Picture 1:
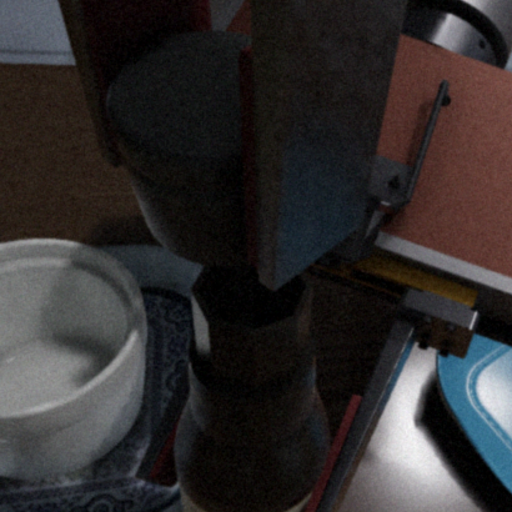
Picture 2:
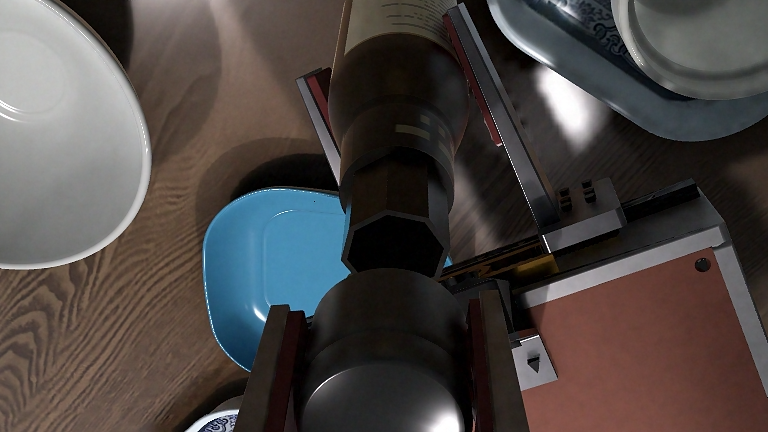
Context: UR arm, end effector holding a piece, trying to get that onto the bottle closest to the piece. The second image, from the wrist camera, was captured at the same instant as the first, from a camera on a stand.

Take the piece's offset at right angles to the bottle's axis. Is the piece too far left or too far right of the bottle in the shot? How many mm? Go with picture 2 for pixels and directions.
Left, 0.8 mm
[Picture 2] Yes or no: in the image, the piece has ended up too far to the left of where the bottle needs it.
Yes
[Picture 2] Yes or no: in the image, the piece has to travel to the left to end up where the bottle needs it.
No
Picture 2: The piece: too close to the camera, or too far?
Too close
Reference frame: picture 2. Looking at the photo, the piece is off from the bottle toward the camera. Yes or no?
Yes
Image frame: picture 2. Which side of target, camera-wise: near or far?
Near.
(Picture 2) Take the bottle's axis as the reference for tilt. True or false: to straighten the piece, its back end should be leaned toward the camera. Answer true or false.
false
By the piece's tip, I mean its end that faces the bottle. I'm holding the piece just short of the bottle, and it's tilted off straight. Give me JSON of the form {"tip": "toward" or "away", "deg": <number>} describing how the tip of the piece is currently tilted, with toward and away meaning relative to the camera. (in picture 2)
{"tip": "away", "deg": 9}
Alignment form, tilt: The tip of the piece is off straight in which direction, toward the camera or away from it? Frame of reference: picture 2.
The tip is off straight by 9° away from the camera.
